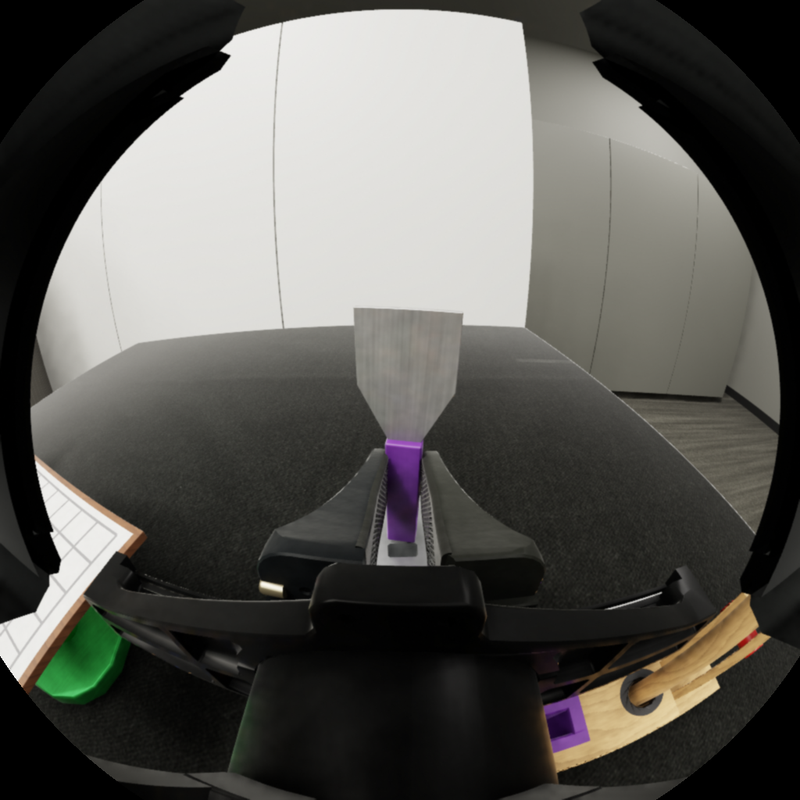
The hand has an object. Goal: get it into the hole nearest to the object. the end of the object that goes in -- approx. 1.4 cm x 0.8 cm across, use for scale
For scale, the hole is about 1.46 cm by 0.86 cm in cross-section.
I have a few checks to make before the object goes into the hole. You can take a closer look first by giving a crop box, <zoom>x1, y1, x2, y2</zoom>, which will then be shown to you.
<zoom>330, 450, 470, 590</zoom>
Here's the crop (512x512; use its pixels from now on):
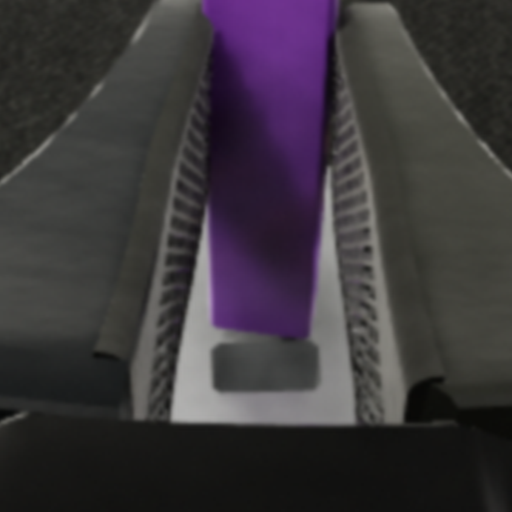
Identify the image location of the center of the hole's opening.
x=265, y=366
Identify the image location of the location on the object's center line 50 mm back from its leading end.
x=270, y=47
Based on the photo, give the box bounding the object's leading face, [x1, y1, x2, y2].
[208, 285, 317, 343]
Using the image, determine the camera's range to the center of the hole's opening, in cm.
16.6 cm
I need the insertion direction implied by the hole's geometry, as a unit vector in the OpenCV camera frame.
[0.01, 0.89, 0.45]
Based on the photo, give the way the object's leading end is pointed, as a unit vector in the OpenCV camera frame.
[-0.01, 0.86, 0.51]
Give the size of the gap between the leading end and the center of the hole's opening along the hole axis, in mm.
2.1 mm
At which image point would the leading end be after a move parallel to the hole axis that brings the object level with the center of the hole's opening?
x=263, y=323
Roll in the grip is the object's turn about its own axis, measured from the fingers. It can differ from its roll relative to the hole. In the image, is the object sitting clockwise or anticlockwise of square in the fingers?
clockwise
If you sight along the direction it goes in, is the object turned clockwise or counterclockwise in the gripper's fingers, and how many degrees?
Clockwise, 7.1 degrees
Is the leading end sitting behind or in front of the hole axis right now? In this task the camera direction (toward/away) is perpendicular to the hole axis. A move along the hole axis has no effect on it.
Behind
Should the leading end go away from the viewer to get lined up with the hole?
No
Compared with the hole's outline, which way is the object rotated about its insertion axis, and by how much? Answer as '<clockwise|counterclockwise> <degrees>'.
clockwise 10.1
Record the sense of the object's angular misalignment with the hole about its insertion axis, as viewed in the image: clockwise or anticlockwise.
clockwise
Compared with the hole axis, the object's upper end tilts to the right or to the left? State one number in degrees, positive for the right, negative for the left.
1.0
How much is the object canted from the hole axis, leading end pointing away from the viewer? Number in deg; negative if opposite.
3.9
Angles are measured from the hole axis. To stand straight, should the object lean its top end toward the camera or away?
away
